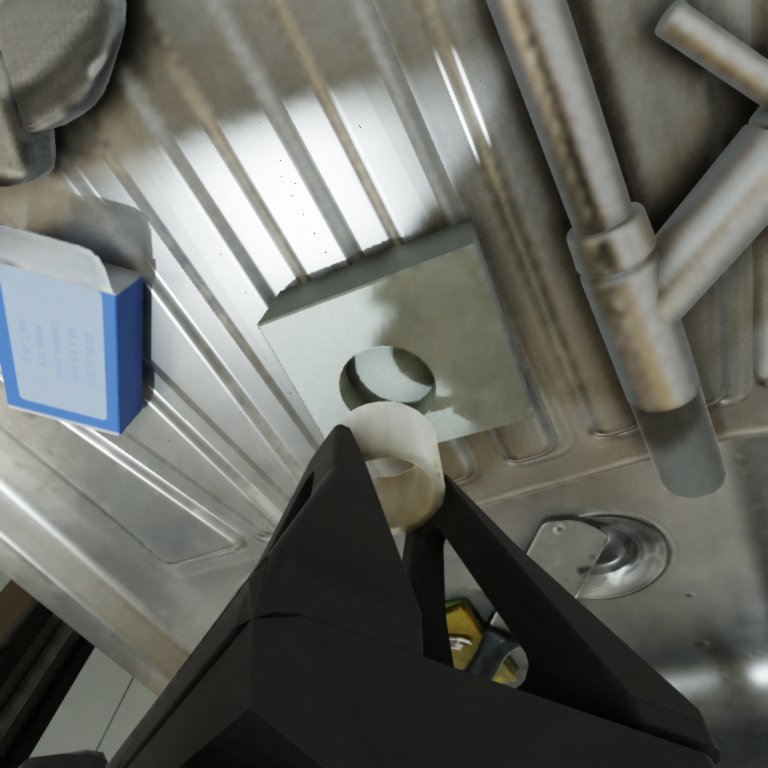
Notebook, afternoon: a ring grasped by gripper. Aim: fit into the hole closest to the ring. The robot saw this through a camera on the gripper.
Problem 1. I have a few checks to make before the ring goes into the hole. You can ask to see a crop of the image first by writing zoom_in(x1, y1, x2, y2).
zoom_in(220, 290, 490, 560)
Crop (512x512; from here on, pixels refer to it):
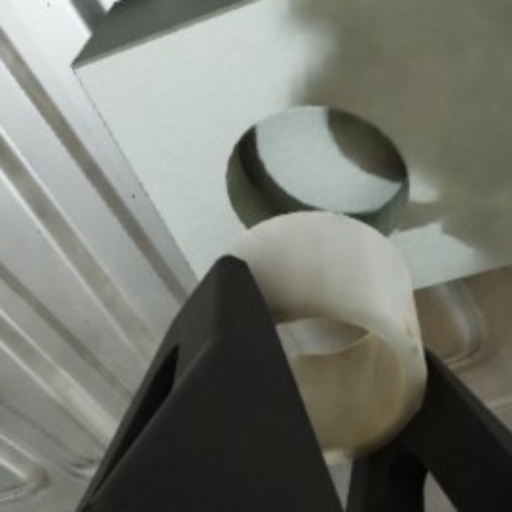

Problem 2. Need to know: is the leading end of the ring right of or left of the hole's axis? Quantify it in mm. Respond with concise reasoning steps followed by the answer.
Leading end at [310, 291], hole at [317, 187]
Gap along the axis ≈ 27.8 mm
Pushed straight in, it lands at [327, 188]
Its miss has a component of 10.8 px right
Scale that way ≈ 5.88 px/mm
Offset = 10.8 / 5.88 = 1.8 mm
So: 1.8 mm right

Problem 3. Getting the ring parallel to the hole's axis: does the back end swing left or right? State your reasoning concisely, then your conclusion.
Leading end at [310, 291]
20 mm back along its center line: [314, 388]
If it were straight, that would be at [294, 388]
The difference has a component of 20.6 px right
At about 7.7 px/mm, that's 20.6 / 7.7 = 2.7 mm
Its back end leans asin(2.7 / 20) = 8° that way, so its leading end points left
So: left
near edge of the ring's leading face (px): [325, 208]
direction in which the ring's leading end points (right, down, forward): [-0.03, -0.54, 0.84]
